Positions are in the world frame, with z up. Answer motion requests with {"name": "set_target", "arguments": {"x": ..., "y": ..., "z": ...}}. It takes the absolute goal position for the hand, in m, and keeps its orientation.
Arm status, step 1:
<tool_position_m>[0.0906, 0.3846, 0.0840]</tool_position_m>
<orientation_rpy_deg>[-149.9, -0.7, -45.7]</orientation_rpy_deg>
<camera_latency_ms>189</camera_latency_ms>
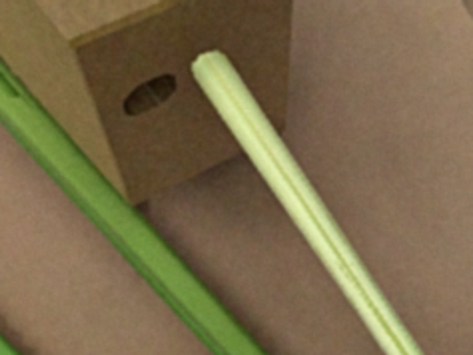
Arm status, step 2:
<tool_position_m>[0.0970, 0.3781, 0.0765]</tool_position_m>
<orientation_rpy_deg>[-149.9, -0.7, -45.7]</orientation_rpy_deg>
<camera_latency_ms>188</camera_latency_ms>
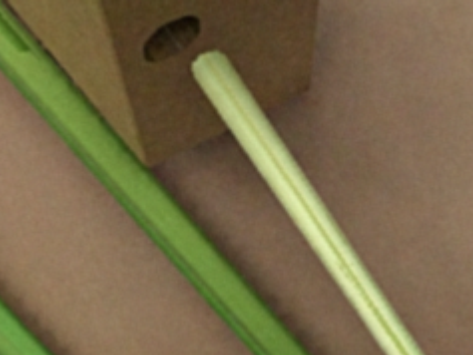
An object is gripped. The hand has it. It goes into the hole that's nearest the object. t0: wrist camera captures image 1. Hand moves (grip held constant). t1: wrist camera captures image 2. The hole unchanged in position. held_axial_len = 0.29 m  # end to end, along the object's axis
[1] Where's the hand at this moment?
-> [0.0970, 0.3781, 0.0765]
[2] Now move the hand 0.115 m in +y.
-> {"name": "set_target", "arguments": {"x": 0.0970, "y": 0.4931, "z": 0.0765}}
